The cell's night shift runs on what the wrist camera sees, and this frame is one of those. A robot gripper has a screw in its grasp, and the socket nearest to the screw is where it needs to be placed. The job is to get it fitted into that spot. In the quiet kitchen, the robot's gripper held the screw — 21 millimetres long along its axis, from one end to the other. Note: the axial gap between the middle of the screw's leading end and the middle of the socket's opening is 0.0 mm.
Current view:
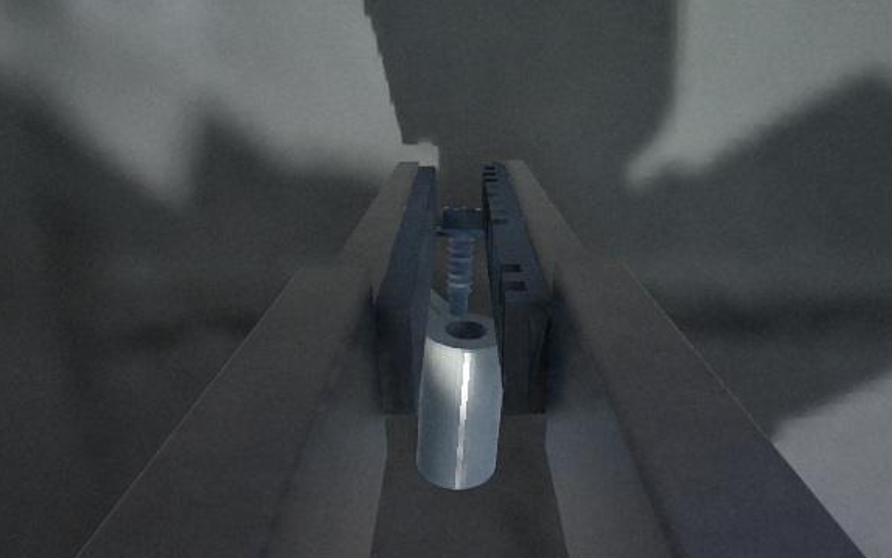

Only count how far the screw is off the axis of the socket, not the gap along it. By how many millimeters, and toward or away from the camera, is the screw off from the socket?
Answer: 4 mm away from the camera.

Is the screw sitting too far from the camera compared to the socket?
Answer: Yes

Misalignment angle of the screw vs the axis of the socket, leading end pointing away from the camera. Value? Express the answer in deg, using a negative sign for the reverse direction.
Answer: -8.8

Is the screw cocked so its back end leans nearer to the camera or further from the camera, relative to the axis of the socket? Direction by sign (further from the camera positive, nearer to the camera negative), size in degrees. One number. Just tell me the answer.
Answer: +8.8
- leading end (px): (457, 320)
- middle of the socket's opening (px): (465, 329)
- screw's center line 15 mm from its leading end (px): (461, 240)
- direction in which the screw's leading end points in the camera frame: [-0.06, 0.99, 0.13]
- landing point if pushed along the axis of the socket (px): (457, 320)
